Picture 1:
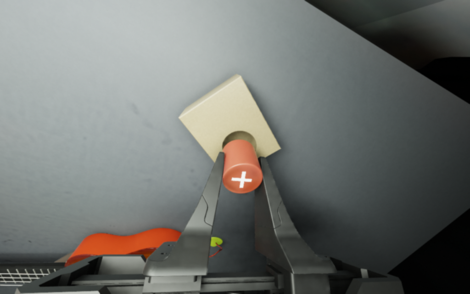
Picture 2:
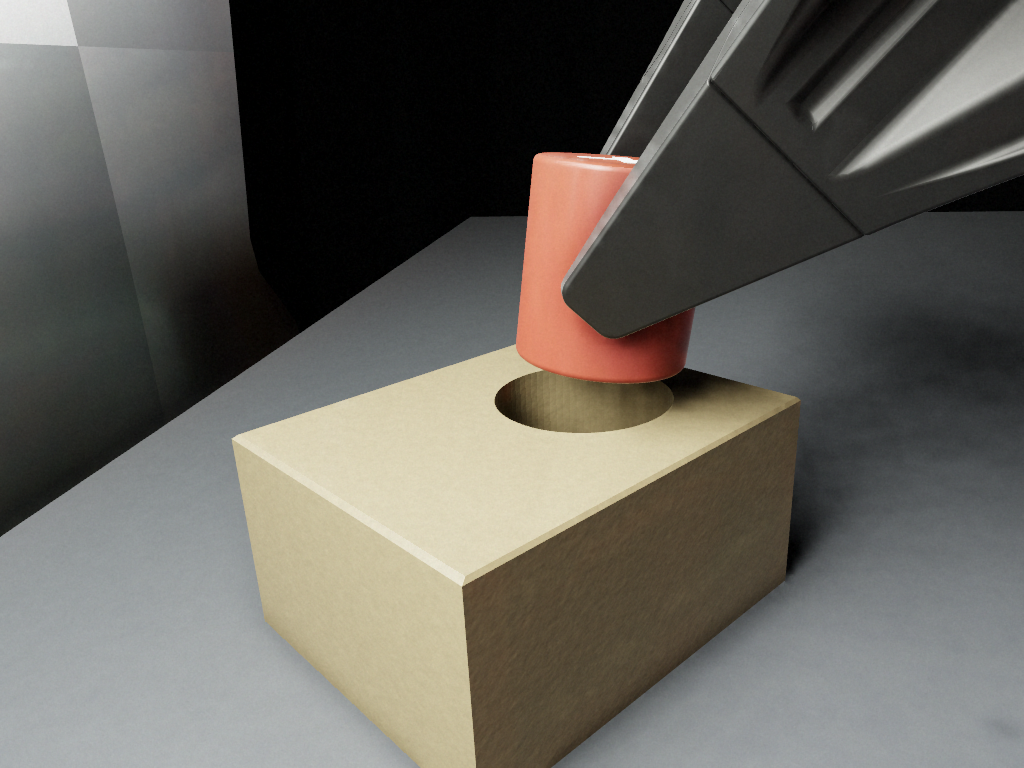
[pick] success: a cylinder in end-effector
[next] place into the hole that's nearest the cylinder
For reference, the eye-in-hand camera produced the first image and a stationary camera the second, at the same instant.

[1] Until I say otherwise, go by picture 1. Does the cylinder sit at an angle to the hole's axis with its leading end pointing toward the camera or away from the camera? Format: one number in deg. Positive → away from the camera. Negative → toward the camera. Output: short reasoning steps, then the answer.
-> If it were straight, the cylinder would be seen about 29° from end-on
It's seen about 35° from end-on
Its tail end leans 35 - 29 = 6° away from the camera, so its leading end points toward the camera
So: -6
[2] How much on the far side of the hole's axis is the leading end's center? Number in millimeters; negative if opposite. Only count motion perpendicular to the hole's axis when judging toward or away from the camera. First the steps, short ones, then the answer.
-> Picture 1: leading end at (238, 153), hole at (239, 147)
Picture 2: leading end at (599, 357), hole at (583, 396)
Let g be the gap along the axis, d the offset away from picture 1's camera, and s the offset to the right in picture 1
s ≈ -2.2 mm
In picture 1 it looks 5.0 mm out along the axis: 0.45 g + 0.89 d + 0.01 s = 5.0
In picture 2 it looks 6.4 mm out along the axis: 0.93 g + 0.18 d + 0.32 s = 6.4
Solving: g = 7.3 mm, d = 2.0 mm
So: 2.0
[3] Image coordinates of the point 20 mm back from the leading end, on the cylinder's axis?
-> (241, 168)
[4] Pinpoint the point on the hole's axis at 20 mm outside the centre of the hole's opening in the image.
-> (242, 157)
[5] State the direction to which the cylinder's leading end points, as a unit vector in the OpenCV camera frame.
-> [-0.10, -0.54, 0.84]
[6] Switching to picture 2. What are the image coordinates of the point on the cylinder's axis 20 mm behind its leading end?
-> (613, 238)
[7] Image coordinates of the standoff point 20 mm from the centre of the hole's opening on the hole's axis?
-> (581, 282)
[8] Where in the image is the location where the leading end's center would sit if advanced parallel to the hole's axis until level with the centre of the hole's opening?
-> (600, 397)
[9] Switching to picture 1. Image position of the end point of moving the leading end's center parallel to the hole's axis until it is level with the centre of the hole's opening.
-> (237, 149)
